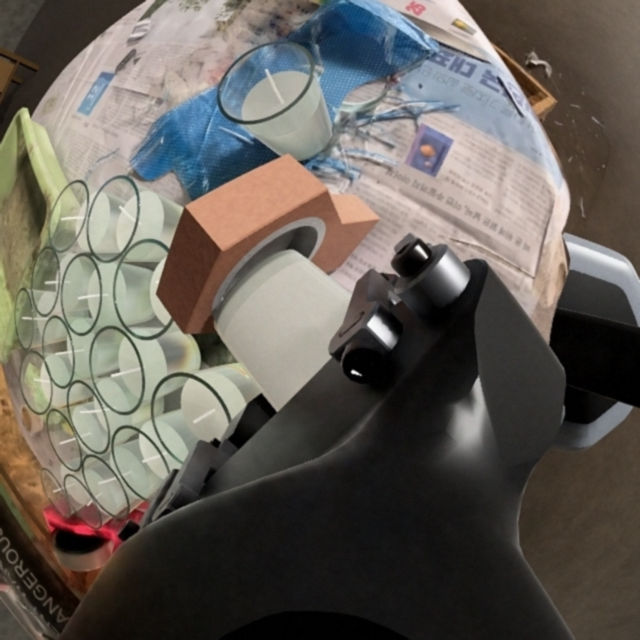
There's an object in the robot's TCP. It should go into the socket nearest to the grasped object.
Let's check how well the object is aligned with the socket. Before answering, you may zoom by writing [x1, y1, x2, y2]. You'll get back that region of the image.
[110, 170, 380, 440]
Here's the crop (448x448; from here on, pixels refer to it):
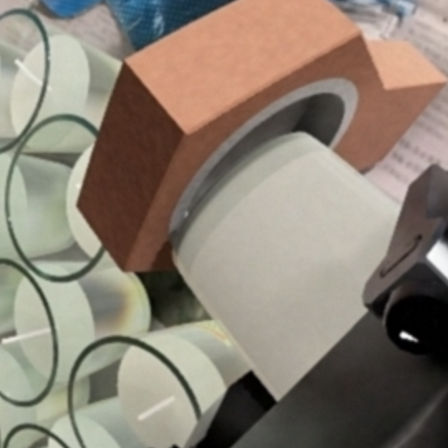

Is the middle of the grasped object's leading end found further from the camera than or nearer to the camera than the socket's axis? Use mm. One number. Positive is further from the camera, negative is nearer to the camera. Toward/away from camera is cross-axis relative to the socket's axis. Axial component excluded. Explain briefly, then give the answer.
Leading end at (241, 198), socket at (268, 170)
Gap along the axis ≈ 2.2 mm
Pushed straight in, it lands at (237, 193)
Its miss has a component of 3.5 px nearer to the camera
Scale that way ≈ 1.17 px/mm
Offset = 3.5 / 1.17 = 3.0 mm
Answer: -3.0

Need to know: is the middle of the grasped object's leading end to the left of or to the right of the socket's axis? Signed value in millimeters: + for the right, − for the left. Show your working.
Leading end at (241, 198), socket at (268, 170)
Gap along the axis ≈ 2.2 mm
Pushed straight in, it lands at (237, 193)
Its miss has a component of 38.3 px to the left
Scale that way ≈ 3.46 px/mm
Offset = 38.3 / 3.46 = 11.1 mm
Answer: -11.1

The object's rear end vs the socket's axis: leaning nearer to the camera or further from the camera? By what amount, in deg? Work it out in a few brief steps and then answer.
If it were straight, the object would be seen about 71° from end-on
It's seen about 72° from end-on
Its rear end leans 72 - 71 = 1° further from the camera, so its leading end points nearer to the camera
Answer: 1 degree further

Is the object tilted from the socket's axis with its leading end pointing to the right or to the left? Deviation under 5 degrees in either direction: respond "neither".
neither

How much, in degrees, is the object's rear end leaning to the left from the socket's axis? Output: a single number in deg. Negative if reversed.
-2
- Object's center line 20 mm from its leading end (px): (288, 248)
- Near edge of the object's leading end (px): (216, 175)
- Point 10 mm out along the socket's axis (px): (289, 194)
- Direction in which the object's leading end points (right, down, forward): [-0.69, -0.71, 0.12]
